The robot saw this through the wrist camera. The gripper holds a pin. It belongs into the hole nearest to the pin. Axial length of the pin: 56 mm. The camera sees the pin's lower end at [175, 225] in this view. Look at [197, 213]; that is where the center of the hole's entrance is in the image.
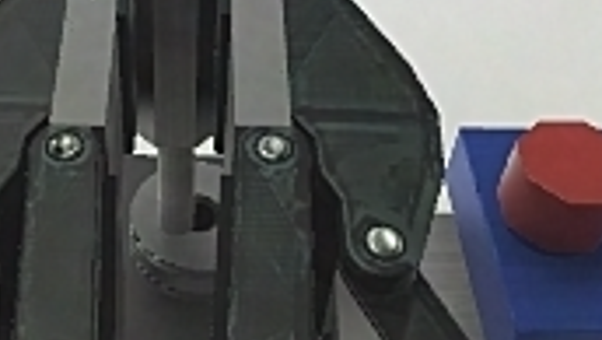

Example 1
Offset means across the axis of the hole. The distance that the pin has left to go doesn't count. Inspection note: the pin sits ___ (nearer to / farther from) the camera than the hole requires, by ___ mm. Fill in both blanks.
Nearer to, 5 mm

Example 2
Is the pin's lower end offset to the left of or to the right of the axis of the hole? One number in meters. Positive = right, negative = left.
-0.004

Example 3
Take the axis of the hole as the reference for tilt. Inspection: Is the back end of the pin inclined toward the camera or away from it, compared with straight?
The back end is inclined 2° away from the camera.

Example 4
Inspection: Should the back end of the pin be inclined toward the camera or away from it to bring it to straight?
The back end should be inclined 2° toward the camera.

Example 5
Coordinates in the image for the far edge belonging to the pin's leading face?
[176, 211]

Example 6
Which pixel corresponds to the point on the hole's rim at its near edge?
[196, 230]

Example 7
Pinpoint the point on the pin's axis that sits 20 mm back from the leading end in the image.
[176, 143]

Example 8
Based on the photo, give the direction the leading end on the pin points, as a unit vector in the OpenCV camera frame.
[0.03, 0.73, 0.68]

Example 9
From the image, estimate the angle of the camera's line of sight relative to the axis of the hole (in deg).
37

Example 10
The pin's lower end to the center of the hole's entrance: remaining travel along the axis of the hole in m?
0.004 m

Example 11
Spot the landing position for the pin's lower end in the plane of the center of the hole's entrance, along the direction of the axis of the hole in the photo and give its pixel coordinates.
[175, 237]
